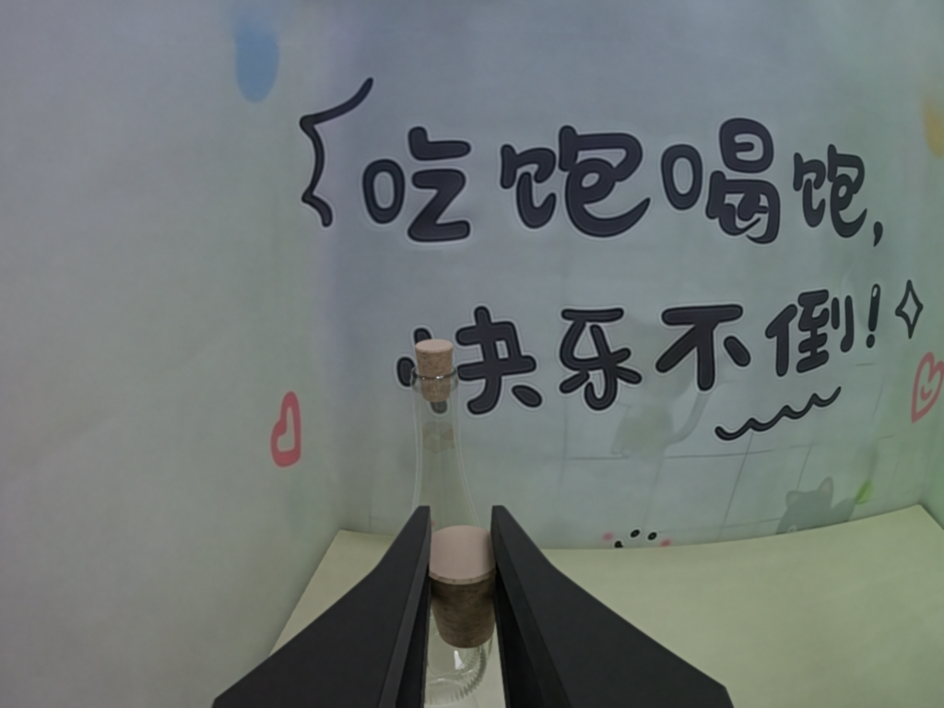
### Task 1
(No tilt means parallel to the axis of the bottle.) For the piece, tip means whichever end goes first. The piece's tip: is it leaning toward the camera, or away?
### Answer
toward
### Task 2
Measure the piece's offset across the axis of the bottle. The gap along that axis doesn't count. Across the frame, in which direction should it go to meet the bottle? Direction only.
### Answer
left
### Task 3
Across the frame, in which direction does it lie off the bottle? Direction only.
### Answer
right
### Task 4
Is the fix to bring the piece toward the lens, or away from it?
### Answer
Toward the lens, 3.8 mm.
